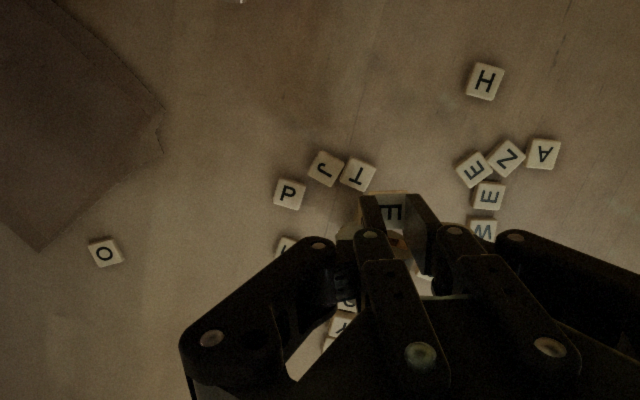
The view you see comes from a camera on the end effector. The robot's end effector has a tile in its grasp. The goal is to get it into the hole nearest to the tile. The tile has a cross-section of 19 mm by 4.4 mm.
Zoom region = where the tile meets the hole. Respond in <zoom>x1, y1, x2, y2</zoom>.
<zoom>330, 160, 470, 300</zoom>
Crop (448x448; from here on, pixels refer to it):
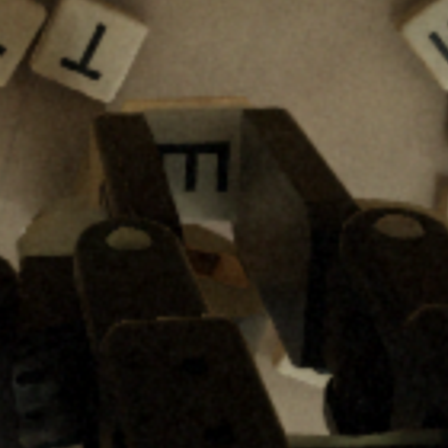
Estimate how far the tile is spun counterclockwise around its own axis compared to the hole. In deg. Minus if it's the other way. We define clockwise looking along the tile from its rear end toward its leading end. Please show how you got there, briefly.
Across its leading end, its midline runs from (120, 221) to (246, 218)
Matched to the hole, that would run from (120, 221) to (246, 218)
So it's rolled about 0°
So: 0
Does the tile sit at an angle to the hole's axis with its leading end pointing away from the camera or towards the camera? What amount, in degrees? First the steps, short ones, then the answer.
If it were straight, the tile would be seen about 70° from end-on
It's seen about 64° from end-on
Its rear end leans 70 - 64 = 6° towards the camera, so its leading end points away from the camera
So: 6 deg away
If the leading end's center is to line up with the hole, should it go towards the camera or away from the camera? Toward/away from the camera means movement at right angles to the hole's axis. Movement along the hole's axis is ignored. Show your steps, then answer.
Leading end at (183, 219), hole at (155, 251)
Gap along the axis ≈ 10.6 mm
Pushed straight in, it lands at (162, 280)
Its miss has a component of 24.8 px towards the camera
Scale that way ≈ 2.43 px/mm
Offset = 24.8 / 2.43 = 10.2 mm
So: away
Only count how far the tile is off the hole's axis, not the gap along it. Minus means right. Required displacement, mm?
2.6 mm
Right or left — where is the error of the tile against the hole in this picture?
Right
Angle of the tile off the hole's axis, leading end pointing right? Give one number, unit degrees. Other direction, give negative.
15
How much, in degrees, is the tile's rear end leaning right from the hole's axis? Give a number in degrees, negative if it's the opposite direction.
-15
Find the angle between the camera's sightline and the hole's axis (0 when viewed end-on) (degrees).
68
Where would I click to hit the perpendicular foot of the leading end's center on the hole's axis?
(174, 193)
